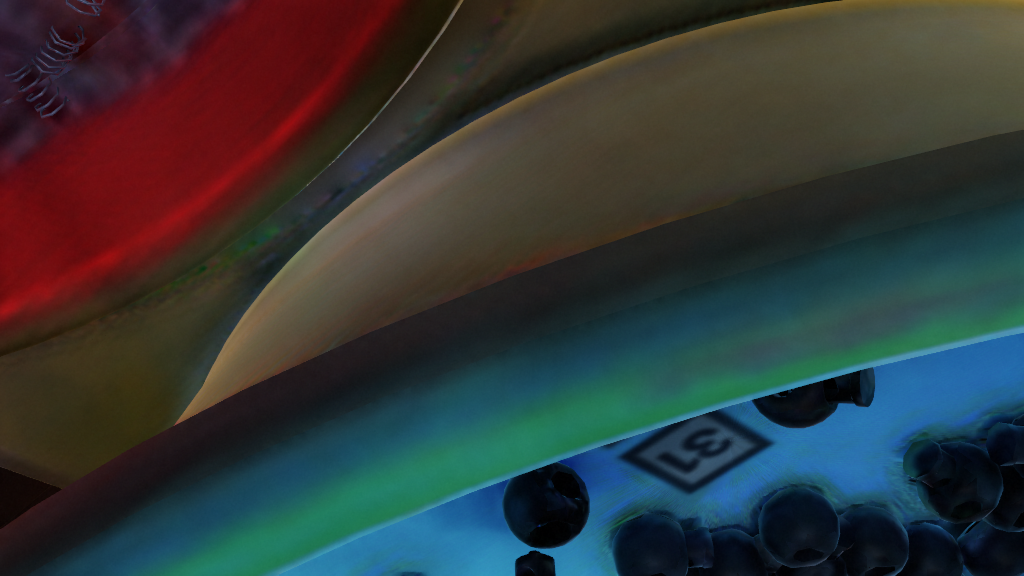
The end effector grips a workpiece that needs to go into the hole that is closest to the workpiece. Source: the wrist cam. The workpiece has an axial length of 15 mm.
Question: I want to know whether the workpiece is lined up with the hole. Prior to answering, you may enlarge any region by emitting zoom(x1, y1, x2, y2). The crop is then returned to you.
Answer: zoom(460, 436, 600, 576)
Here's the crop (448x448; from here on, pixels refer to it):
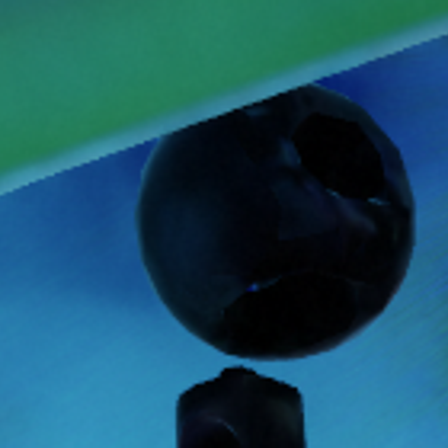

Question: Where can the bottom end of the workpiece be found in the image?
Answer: [237, 374]

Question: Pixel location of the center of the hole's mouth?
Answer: [292, 312]

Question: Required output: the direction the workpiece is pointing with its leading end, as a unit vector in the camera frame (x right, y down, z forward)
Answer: [-0.04, -0.76, 0.64]

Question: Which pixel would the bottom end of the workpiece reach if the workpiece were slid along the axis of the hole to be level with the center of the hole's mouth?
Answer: [235, 360]

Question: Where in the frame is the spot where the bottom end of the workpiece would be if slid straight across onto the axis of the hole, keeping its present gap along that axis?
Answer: [295, 326]

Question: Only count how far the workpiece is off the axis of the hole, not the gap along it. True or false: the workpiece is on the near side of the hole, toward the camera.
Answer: False

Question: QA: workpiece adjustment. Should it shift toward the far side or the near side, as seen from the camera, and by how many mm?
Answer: Near side, 5 mm

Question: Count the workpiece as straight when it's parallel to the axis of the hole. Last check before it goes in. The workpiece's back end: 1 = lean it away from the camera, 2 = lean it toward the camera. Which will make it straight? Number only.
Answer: 2

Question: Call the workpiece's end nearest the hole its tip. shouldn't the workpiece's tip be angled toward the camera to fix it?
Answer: no

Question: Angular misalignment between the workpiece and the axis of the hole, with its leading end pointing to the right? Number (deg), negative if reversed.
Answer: 6

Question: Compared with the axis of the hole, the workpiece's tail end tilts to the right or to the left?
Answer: left

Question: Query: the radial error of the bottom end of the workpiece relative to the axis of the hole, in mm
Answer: 6 mm
